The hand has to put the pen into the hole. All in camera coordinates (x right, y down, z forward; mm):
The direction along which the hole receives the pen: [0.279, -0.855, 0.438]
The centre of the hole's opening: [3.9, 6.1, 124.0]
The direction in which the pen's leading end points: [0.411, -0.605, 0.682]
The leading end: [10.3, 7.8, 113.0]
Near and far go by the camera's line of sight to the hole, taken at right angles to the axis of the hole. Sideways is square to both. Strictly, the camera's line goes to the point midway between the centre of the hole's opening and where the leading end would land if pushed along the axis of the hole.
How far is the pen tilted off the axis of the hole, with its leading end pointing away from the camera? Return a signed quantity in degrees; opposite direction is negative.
+19.1
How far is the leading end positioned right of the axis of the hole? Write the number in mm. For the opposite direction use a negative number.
+7.3
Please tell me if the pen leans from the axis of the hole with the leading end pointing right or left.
right
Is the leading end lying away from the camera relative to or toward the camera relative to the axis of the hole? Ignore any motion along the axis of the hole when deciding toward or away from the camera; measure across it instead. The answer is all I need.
toward
